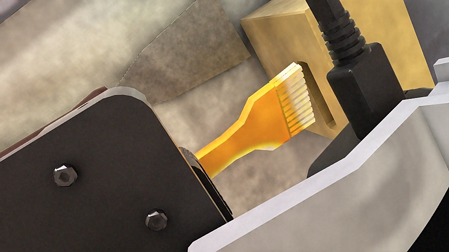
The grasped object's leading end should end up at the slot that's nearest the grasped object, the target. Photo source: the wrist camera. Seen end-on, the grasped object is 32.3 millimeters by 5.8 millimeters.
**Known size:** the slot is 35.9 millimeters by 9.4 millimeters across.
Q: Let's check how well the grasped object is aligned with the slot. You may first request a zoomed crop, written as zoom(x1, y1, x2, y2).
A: zoom(160, 10, 390, 240)
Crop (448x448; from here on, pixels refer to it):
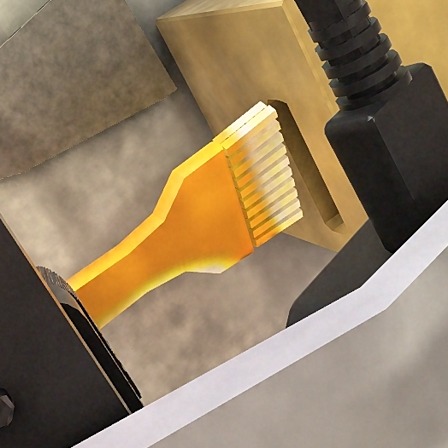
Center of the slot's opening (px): [307, 168]
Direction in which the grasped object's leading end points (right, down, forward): [0.79, -0.56, 0.25]
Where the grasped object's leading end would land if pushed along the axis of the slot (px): [294, 152]
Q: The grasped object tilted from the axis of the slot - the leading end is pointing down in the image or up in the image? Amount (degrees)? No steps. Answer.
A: Up, 1°
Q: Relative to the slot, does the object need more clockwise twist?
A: No.
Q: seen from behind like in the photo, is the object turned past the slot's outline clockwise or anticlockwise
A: clockwise
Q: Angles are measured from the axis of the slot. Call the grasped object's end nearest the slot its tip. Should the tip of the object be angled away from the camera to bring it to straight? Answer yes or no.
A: no
